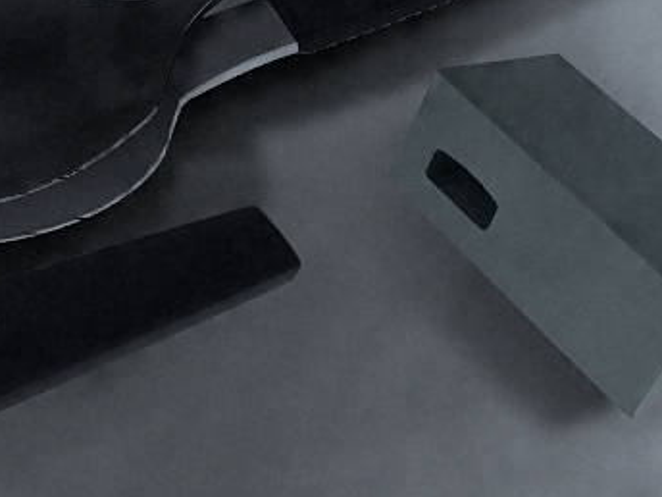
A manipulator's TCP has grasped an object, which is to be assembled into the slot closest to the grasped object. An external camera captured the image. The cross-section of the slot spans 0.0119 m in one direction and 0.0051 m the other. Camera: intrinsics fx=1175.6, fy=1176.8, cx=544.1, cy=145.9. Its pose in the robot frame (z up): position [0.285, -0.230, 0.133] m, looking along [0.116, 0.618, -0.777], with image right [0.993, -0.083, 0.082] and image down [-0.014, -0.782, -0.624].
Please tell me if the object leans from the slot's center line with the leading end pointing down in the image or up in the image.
Up
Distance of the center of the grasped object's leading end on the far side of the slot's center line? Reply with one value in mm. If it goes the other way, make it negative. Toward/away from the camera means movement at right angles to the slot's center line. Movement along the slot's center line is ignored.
4.5
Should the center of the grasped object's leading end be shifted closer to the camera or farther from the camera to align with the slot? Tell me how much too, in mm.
Closer, 4.5 mm
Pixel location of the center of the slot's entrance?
(461, 187)
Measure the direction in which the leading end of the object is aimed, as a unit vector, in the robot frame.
[0.76, 0.57, -0.33]
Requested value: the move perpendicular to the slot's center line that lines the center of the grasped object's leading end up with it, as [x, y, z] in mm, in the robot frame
[3.0, -0.9, 3.3]
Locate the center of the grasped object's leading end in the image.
(281, 238)
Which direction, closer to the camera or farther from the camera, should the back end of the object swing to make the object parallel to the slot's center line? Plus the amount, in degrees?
Closer, 8°
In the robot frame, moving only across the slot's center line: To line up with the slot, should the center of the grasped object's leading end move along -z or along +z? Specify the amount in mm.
+z, 3.3 mm
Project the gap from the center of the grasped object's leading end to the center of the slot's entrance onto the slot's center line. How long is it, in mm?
25.5 mm
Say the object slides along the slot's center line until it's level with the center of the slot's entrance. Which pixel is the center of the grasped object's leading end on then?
(437, 198)
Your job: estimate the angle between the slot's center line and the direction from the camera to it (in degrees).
42°
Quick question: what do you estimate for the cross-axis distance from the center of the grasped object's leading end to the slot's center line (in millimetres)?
4.6 mm
